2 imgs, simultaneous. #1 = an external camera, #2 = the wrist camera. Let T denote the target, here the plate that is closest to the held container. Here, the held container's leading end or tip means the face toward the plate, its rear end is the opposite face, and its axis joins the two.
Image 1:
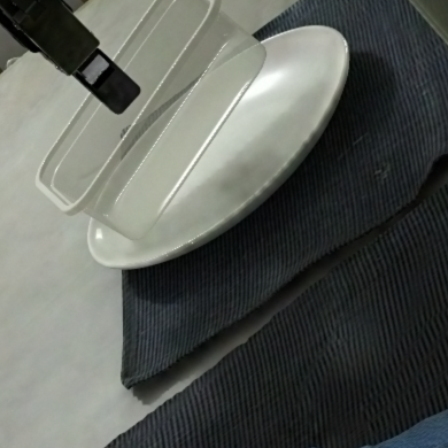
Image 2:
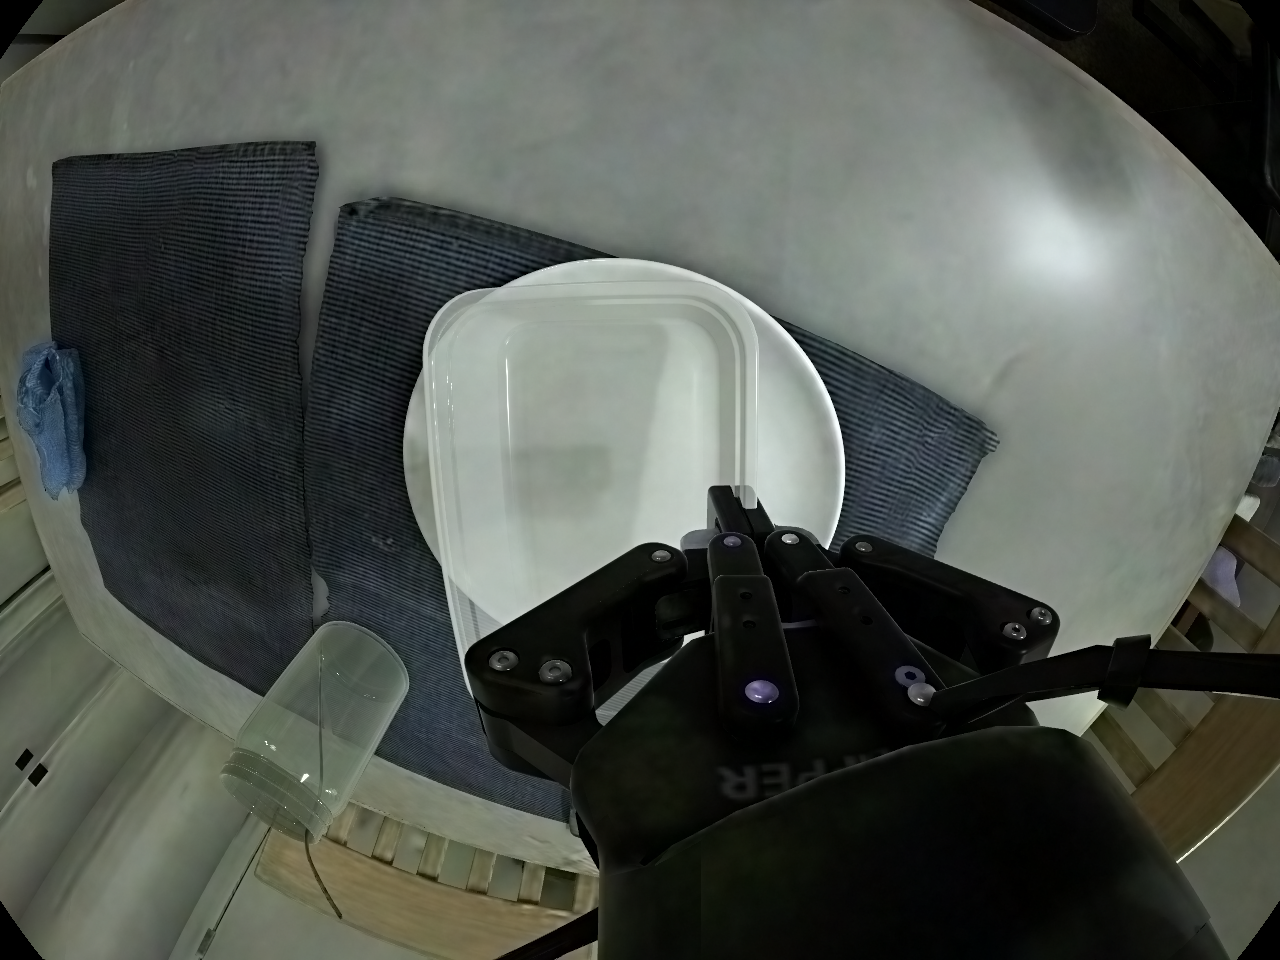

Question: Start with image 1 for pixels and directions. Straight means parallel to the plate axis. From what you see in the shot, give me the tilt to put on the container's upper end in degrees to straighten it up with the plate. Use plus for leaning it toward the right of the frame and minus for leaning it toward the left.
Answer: 12°

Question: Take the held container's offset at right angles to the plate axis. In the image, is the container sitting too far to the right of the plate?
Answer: No

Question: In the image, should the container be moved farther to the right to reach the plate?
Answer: Yes

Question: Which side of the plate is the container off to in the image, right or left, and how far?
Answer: Left, 8.2 mm
